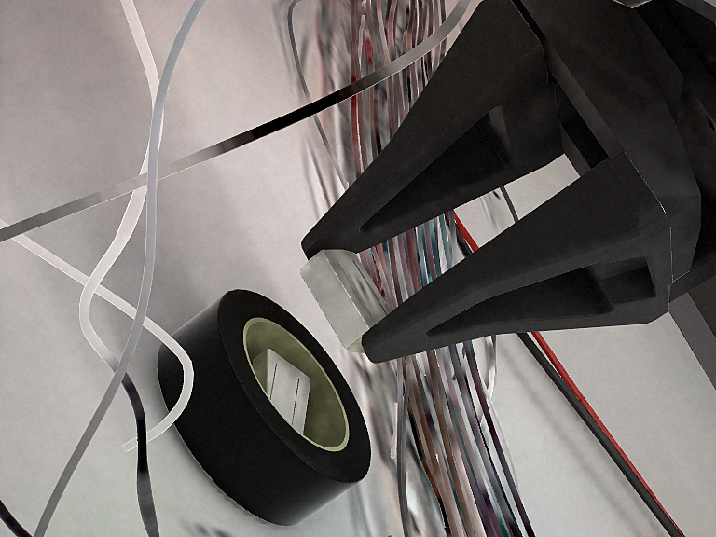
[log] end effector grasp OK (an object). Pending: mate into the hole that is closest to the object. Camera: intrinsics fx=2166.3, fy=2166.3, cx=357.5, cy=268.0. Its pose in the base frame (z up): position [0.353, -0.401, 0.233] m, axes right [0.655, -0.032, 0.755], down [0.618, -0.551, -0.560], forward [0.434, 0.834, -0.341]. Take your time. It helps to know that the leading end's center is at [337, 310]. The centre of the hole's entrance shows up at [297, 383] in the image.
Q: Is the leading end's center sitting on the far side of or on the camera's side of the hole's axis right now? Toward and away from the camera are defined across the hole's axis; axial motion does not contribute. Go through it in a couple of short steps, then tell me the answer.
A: Leading end at [337, 310], hole at [297, 383]
Gap along the axis ≈ 17.0 mm
Pushed straight in, it lands at [286, 347]
Its miss has a component of 12.8 px away from the camera
Scale that way ≈ 1.56 px/mm
Offset = 12.8 / 1.56 = 8.2 mm
So: far side

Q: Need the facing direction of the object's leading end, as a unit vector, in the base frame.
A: [0.02, -0.05, -1.00]

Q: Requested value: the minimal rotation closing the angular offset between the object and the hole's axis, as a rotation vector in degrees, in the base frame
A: [3, 1, 0]

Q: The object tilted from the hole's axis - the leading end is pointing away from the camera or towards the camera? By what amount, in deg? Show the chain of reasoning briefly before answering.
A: If it were straight, the object would be seen about 69° from end-on
It's seen about 71° from end-on
Its tail end leans 71 - 69 = 2° away from the camera, so its leading end points towards the camera
So: towards, 2 degrees

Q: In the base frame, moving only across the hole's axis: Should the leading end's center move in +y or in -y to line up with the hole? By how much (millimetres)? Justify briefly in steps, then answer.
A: Move down in the image ≈ 8.9 mm, along [0.88, -0.48, 0.00]
Move away from the camera ≈ -8.2 mm, along [0.48, 0.88, 0.00]
y: 8.9 × -0.48 + -8.2 × 0.88 = -11.5 mm
So: -y, 11.5 mm

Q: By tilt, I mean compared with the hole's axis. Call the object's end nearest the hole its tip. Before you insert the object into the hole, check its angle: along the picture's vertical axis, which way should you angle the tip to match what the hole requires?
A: Up

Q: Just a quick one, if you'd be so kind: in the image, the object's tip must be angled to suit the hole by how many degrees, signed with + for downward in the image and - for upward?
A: -3°
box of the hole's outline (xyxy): [246, 321, 346, 446]
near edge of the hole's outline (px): [272, 402]
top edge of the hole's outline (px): [252, 322]
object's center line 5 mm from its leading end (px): [352, 298]
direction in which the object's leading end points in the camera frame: [-0.74, 0.60, 0.31]
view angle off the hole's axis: 67 degrees
